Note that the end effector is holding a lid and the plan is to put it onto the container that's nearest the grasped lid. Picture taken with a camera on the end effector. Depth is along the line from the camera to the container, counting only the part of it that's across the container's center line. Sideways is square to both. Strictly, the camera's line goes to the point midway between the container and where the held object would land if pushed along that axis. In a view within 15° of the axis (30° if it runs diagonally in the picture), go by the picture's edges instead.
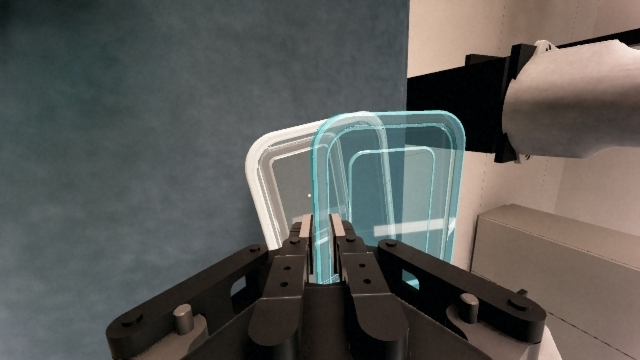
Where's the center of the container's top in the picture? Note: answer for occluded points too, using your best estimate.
(336, 212)
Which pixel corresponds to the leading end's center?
(387, 211)
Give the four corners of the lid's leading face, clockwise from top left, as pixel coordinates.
(307, 114), (460, 109), (442, 277), (316, 309)
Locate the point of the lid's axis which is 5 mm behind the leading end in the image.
(391, 213)
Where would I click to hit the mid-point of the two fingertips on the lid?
(321, 232)
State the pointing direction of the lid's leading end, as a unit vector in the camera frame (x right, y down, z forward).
[-0.27, -0.23, 0.93]
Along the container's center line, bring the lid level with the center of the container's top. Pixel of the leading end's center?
(368, 202)
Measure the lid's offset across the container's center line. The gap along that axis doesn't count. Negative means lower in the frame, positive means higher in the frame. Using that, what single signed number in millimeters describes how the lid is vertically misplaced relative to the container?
+20.1 mm
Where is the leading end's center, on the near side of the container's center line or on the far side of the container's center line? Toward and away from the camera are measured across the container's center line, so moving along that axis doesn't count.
Far side
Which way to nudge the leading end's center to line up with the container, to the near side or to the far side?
Near side
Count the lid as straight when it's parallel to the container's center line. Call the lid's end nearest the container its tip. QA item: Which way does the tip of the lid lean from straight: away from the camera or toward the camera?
The tip leans 9° away from the camera.
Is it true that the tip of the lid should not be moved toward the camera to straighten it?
No
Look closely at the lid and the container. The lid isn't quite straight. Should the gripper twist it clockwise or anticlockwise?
anticlockwise
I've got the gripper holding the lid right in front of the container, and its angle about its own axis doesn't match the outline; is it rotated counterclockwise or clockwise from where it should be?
It's rotated 10° clockwise from where it should be.
